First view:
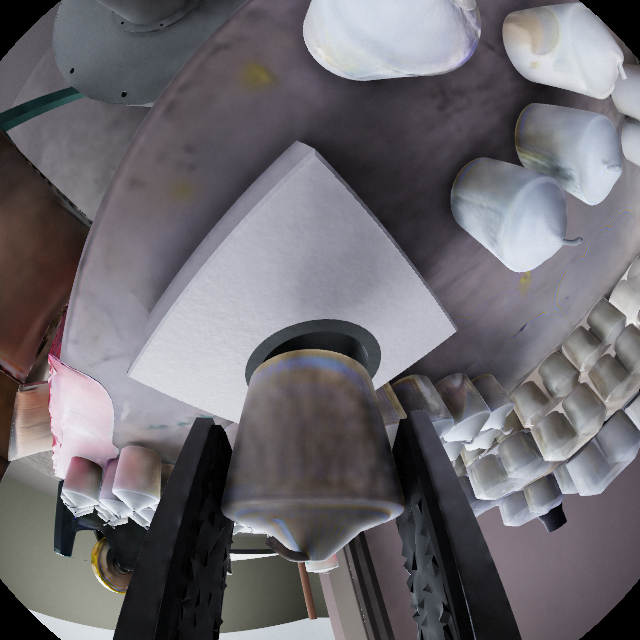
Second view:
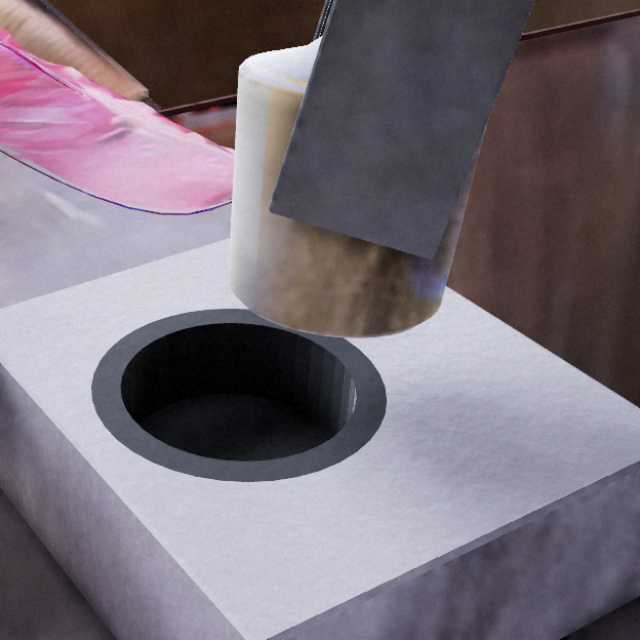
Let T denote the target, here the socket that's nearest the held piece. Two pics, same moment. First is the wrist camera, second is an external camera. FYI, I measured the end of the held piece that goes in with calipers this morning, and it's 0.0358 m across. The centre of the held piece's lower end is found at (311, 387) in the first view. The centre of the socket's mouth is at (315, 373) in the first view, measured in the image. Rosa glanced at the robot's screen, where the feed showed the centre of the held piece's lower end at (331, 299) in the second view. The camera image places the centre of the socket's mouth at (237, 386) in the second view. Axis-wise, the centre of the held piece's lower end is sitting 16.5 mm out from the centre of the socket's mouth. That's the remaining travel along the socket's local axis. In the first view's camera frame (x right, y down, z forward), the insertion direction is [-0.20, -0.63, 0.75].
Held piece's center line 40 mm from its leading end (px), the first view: (313, 533)
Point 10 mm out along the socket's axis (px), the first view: (320, 395)
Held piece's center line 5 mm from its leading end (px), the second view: (335, 271)
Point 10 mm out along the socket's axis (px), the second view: (239, 337)
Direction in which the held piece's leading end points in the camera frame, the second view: [-0.04, 0.92, 0.39]
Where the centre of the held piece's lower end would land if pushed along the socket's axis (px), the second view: (324, 381)
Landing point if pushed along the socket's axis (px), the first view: (302, 346)
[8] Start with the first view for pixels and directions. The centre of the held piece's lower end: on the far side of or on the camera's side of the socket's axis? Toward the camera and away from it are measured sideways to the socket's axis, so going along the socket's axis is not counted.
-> Camera's side
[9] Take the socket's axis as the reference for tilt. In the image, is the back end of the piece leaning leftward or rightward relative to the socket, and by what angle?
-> Leftward, 9°
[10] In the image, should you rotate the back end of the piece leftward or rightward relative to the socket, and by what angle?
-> Rightward, 9°
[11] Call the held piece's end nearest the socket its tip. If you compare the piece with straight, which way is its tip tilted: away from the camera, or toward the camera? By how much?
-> Away from the camera, 3 degrees
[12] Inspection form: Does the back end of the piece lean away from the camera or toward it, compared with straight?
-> The back end leans 3° toward the camera.
